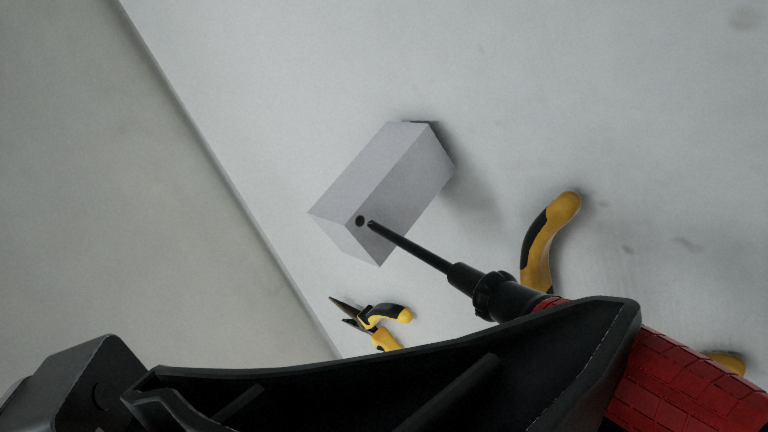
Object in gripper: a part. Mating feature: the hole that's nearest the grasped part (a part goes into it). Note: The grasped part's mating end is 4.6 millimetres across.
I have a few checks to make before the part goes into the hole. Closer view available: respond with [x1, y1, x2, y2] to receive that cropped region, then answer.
[330, 160, 430, 260]
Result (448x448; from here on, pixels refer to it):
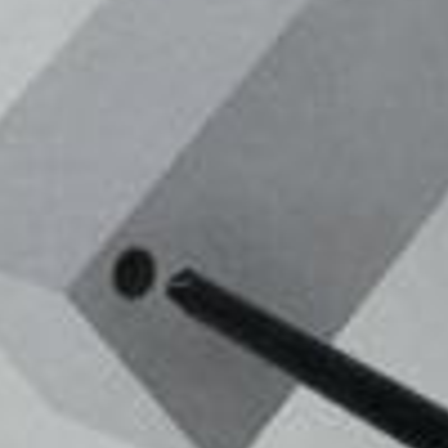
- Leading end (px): (171, 281)
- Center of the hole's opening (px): (134, 273)
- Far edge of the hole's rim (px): (153, 279)
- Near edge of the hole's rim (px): (115, 267)
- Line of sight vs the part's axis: 30°
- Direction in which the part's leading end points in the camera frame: [-0.46, -0.24, 0.86]
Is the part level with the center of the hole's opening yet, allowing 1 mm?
No
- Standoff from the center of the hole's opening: 10 mm
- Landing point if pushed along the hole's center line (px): (113, 262)
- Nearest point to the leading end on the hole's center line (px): (192, 292)
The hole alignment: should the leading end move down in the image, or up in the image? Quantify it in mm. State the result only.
0 mm
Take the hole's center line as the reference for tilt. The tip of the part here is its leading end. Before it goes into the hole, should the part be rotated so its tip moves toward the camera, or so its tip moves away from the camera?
It should be rotated so its tip moves toward the camera.
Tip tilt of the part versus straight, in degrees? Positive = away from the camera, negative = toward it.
+9°
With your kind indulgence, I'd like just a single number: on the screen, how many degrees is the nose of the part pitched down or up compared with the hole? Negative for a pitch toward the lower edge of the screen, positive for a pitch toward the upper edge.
+6°
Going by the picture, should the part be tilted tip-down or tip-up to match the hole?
tip-down
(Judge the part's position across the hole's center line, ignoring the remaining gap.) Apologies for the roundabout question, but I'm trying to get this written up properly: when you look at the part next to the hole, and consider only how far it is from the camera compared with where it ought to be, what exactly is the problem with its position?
It's too close to the camera
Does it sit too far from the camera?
No.
